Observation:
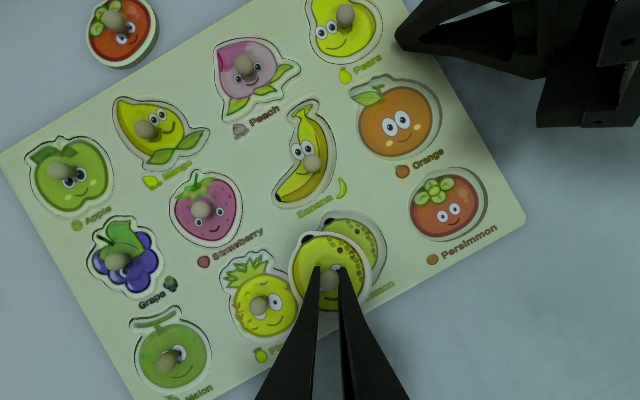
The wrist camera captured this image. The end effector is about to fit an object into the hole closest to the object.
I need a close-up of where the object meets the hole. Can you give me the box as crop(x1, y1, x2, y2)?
crop(220, 170, 400, 350)
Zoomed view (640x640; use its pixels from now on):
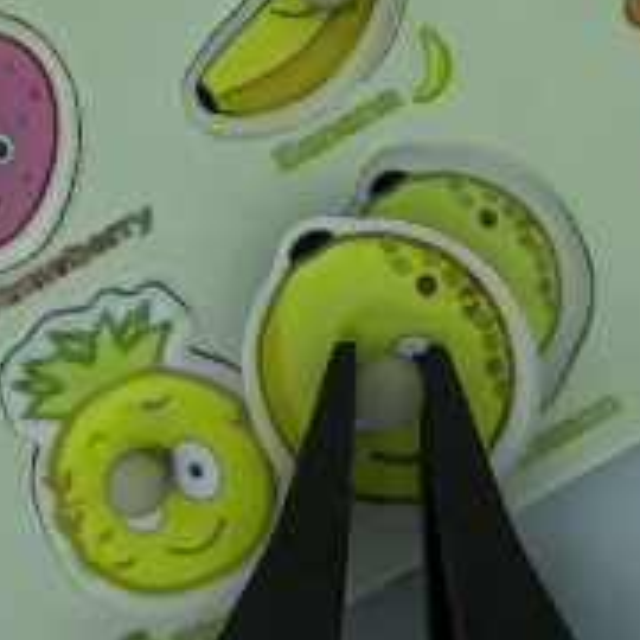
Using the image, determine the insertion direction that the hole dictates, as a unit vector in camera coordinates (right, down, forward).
[0.02, -0.01, 1.00]
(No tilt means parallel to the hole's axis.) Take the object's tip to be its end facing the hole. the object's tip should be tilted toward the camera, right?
yes
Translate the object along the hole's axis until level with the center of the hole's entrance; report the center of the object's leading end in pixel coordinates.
(387, 341)
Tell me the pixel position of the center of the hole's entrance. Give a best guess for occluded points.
(458, 285)
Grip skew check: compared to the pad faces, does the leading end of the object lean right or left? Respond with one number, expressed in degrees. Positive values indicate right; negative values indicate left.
0
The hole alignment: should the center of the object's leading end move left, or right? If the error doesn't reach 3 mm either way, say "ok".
right
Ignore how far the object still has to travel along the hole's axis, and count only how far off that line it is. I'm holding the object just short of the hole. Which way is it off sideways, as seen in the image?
Left.
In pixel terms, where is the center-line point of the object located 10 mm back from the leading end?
(390, 384)
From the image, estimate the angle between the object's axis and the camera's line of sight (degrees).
15
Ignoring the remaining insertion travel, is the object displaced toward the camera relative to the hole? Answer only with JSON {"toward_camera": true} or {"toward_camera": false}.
{"toward_camera": false}
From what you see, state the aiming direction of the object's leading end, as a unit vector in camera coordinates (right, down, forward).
[0.02, 0.07, 1.00]
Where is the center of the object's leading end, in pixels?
(388, 367)
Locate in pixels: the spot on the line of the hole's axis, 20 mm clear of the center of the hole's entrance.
(472, 314)
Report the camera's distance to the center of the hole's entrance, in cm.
15.2 cm
